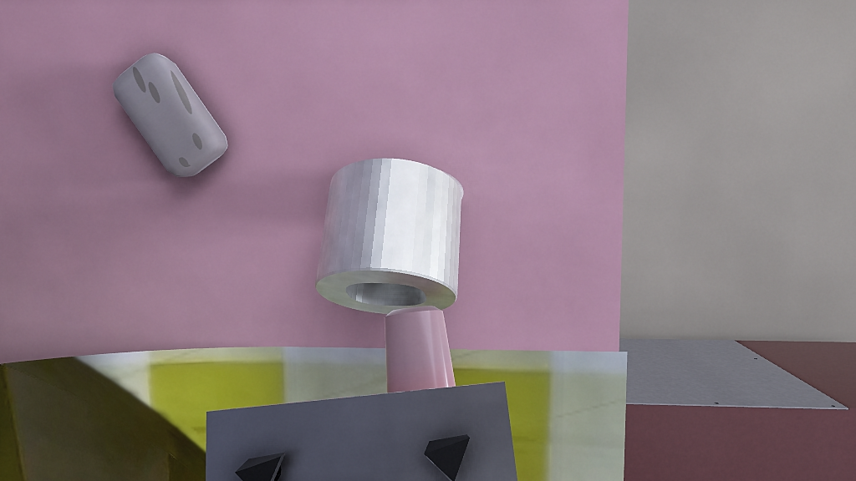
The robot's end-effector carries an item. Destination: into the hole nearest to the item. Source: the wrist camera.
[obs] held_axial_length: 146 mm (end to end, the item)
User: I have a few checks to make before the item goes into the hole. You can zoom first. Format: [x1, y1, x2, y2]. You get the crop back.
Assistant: [280, 210, 520, 450]
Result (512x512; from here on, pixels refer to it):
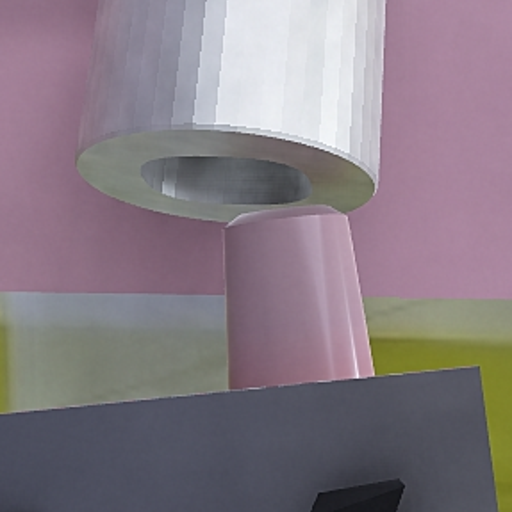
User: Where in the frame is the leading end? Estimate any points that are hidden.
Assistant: (284, 212)
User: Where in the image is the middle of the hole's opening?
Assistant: (226, 181)
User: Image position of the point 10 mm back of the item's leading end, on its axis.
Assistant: (292, 291)
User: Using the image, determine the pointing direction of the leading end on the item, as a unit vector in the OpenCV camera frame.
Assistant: [-0.11, -0.96, 0.24]
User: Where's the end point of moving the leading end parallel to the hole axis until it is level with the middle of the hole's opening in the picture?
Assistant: (286, 179)
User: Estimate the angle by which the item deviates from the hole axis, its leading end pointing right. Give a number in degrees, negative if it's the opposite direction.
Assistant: -10
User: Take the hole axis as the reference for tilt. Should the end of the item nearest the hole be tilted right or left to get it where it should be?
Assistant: right
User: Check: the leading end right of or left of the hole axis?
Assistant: Right
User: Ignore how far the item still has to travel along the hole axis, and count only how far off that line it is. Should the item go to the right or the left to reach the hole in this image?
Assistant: The left
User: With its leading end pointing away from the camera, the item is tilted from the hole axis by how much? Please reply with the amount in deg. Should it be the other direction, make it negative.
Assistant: -9
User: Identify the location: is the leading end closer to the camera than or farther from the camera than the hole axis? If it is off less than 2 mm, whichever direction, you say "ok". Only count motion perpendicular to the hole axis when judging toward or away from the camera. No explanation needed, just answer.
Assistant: Closer
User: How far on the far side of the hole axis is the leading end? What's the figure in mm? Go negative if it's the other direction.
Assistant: -3.2
